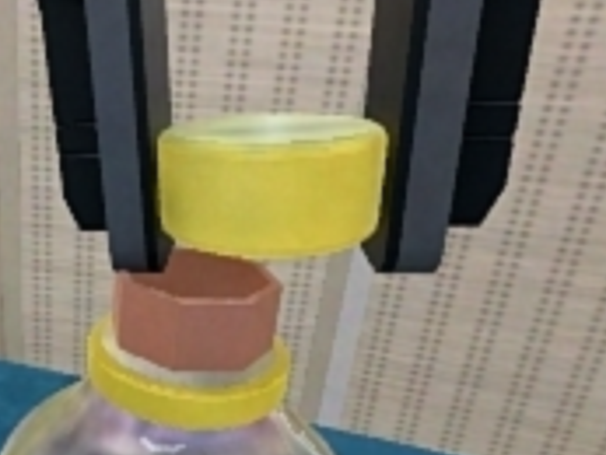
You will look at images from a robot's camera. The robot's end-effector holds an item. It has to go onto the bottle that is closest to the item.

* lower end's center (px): (264, 225)
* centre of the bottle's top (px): (195, 272)
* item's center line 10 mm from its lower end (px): (266, 154)
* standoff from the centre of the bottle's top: 0.0071 m
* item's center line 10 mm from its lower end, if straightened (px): (274, 154)
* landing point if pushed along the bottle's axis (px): (256, 271)
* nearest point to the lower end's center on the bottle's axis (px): (201, 224)
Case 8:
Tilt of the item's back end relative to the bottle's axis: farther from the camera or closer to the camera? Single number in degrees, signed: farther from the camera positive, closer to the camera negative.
-3
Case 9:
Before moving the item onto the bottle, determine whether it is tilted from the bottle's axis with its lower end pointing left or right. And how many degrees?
6 degrees right
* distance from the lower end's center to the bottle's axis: 0.0093 m
